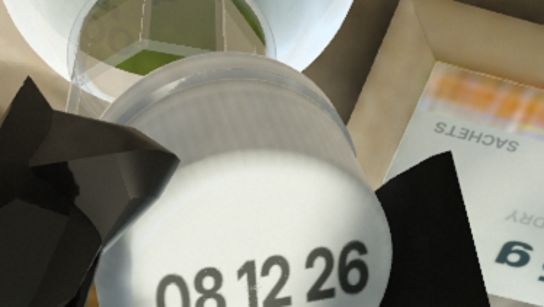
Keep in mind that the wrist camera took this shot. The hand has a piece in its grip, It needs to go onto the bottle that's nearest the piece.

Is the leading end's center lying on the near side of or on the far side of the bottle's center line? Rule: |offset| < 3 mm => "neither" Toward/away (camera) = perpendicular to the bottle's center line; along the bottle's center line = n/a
neither
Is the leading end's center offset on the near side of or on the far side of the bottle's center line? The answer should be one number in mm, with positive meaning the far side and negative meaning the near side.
-0.3
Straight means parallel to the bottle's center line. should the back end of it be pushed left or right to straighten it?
left
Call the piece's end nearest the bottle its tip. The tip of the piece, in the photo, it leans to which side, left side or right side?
left
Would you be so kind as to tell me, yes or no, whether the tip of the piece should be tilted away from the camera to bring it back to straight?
No
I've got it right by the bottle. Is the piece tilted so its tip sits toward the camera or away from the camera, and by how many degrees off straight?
Tip away from the camera, 3°
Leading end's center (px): [213, 171]
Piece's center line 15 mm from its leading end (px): [240, 249]
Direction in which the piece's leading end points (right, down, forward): [-0.19, -0.39, 0.90]
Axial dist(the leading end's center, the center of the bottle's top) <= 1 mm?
No
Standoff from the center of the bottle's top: 8.5 mm
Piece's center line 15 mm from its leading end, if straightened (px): [214, 256]
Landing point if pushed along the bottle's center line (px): [212, 131]
